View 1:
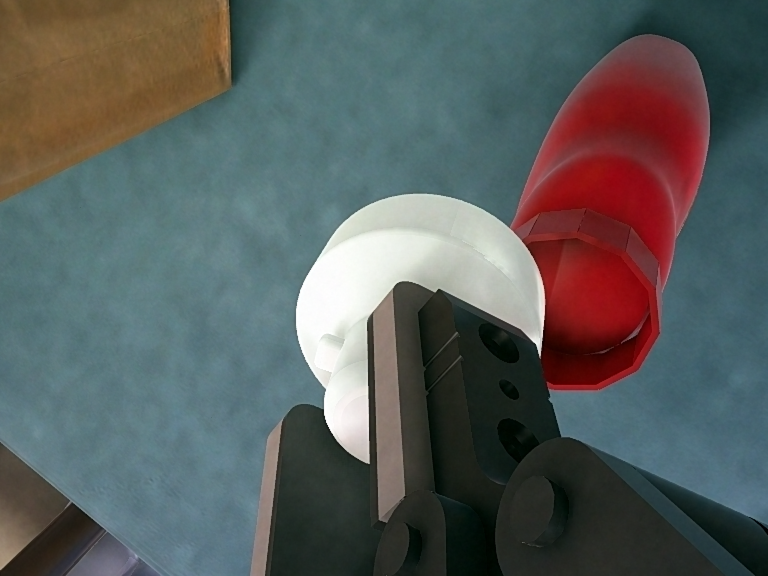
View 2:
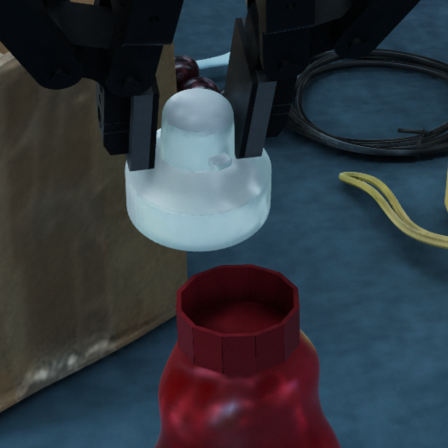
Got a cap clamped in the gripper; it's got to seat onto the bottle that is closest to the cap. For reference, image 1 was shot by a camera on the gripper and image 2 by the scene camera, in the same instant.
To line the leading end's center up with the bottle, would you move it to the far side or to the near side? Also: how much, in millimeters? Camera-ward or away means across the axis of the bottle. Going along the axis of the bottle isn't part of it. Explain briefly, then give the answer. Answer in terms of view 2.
View 2: leading end at [198, 204], bottle at [237, 299]
View 1: leading end at [428, 297], bottle at [564, 315]
Let g be the gap along the axis, d the offset away from view 2's camera, and s the offset to the right in view 2
s ≈ -10.3 mm
In view 2 it looks 27.9 mm out along the axis: 0.81 g + 0.59 d + 0.01 s = 27.9
In view 1 it looks 3.9 mm out along the axis: 0.48 g - 0.53 d - 0.7 s = 3.9
Solving: g = 18.1 mm, d = 22.6 mm
Answer: Near side, 22.6 mm
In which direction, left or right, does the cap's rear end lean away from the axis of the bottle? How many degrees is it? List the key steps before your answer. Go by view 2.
Leading end at [198, 204]
30 mm back along its center line: [197, 122]
If it were straight, that would be at [194, 114]
The difference has a component of 2.8 px right
At about 3.57 px/mm, that's 2.8 / 3.57 = 0.8 mm
Its rear end leans asin(0.8 / 30) = 2° that way, so its leading end points left
Answer: Right, 2 deg
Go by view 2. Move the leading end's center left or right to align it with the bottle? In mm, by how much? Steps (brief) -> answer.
Leading end at [198, 204], bottle at [237, 299]
Gap along the axis ≈ 18.2 mm
Pushed straight on, it lands at [200, 255]
Its miss has a component of 35.3 px left
Scale that way ≈ 3.41 px/mm
Offset = 35.3 / 3.41 = 10.4 mm
Answer: Right, 10.4 mm
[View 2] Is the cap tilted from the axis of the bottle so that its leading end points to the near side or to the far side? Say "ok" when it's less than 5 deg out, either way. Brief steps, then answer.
Leading end at [198, 204]
30 mm back along its center line: [197, 122]
If it were straight, that would be at [194, 114]
The difference has a component of 7.5 px to the near side
At about 1.77 px/mm, that's 7.5 / 1.77 = 4.2 mm
Its rear end leans asin(4.2 / 30) = 8° that way, so its leading end points to the far side
Answer: Far side
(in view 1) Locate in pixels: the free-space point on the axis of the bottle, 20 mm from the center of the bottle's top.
[549, 367]
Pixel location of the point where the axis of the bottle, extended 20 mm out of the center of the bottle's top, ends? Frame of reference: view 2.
[236, 241]
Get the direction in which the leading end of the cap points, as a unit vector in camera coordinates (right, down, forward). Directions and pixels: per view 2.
[0.00, 0.73, 0.69]
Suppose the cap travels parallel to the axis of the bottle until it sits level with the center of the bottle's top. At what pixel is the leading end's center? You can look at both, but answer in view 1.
[454, 258]
